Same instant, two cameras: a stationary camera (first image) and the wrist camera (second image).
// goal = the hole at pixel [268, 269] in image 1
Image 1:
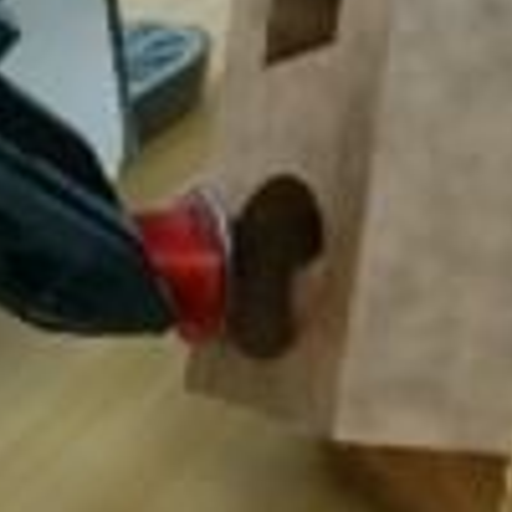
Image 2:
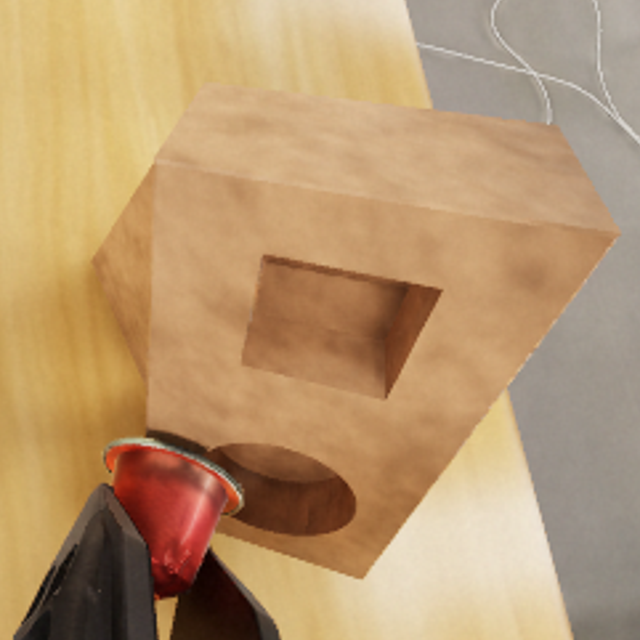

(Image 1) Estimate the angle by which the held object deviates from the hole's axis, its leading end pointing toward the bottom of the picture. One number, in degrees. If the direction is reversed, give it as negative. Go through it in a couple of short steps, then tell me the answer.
Leading end at (198, 266)
10 mm back along its center line: (156, 267)
If it were straight, that would be at (157, 262)
The difference has a component of 5.3 px toward the bottom of the picture
At about 4.43 px/mm, that's 5.3 / 4.43 = 1.2 mm
Its back end leans asin(1.2 / 10) = 7° that way, so its leading end points toward the top of the picture
Answer: -7
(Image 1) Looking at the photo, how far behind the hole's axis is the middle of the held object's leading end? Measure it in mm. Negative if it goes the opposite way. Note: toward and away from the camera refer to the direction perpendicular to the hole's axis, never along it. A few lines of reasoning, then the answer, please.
Image 1: leading end at (198, 266), hole at (268, 269)
Image 2: leading end at (171, 476), hole at (271, 492)
Let g be the gap along the axis, d the offset away from image 1's camera, and s the offset downward in image 1
s ≈ 0.9 mm
In image 1 it looks 15.0 mm out along the axis: 0.88 g + 0.48 d = 15.0
In image 2 it looks -24.4 mm across the axis (right is positive): -0.99 d - 0.12 s = -24.4
Solving: g = 3.7 mm, d = 24.5 mm
Answer: 24.5
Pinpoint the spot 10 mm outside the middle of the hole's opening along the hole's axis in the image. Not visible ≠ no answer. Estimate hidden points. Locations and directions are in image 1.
(223, 264)
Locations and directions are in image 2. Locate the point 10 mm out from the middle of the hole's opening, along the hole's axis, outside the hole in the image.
(265, 530)
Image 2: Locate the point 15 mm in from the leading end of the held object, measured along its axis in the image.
(153, 534)
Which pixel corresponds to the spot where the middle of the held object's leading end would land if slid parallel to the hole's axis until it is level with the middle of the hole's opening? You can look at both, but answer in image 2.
(175, 463)
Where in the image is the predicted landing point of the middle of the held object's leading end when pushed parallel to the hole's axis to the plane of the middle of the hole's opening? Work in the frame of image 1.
(213, 267)
